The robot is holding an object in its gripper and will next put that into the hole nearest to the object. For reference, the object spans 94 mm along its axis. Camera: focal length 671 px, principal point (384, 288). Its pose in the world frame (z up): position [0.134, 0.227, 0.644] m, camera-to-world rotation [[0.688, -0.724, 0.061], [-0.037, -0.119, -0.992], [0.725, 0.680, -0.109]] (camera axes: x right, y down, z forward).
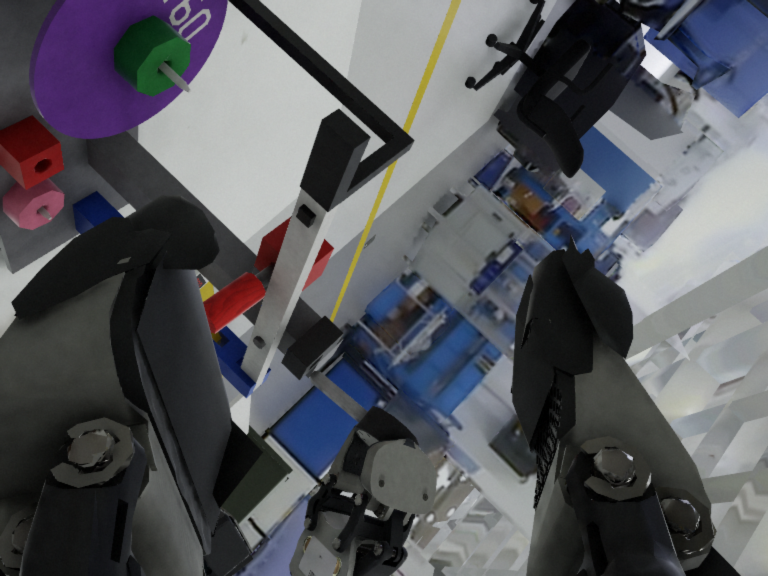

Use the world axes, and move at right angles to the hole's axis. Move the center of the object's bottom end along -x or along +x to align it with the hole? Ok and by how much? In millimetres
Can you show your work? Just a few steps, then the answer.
Move down in the image ≈ -8.3 mm, along [-1.00, 0.10, 0.00]
Move farther from the camera ≈ 3.8 mm, along [-0.10, -1.00, 0.00]
x: -8.3 × -1.0 + 3.8 × -0.1 = 7.9 mm
So: 7.9 mm +x
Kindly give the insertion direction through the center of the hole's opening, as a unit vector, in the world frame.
[0.00, 0.00, -1.00]
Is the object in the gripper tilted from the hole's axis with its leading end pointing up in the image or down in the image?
down
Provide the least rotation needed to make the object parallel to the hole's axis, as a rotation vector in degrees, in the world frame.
[-1, -4, 0]
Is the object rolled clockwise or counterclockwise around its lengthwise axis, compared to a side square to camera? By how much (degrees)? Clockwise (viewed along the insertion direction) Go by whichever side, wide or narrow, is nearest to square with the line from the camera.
Hard to tell from this view: probably between 39° clockwise and 1° clockwise. A closer look or another angle would help.
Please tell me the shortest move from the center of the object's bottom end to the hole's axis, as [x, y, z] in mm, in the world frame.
[7.9, -4.6, 0.0]
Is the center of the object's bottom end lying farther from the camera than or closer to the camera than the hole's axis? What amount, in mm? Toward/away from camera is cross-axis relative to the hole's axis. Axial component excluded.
Can't tell exactly from this view: somewhere between 8.0 mm closer and 22.0 mm farther. I'd look again from closer, or from another side.
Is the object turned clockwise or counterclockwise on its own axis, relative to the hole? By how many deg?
Can't tell exactly from this view: probably between 2° counterclockwise and 41° counterclockwise. A closer look or another angle would help.
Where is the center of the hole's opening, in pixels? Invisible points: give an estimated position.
(316, 362)
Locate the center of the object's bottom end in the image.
(311, 373)
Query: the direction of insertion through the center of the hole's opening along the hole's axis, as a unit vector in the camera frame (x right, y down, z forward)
[-0.73, -0.68, 0.11]
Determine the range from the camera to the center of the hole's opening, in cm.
51.1 cm
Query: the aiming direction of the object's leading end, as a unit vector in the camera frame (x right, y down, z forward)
[-0.77, -0.63, 0.08]
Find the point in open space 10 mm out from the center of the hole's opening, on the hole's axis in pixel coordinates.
(325, 371)
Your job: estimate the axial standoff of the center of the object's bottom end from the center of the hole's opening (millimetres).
4.1
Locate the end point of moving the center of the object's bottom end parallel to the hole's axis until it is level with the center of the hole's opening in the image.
(307, 370)
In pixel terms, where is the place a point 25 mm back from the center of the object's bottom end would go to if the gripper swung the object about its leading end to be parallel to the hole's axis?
(335, 397)
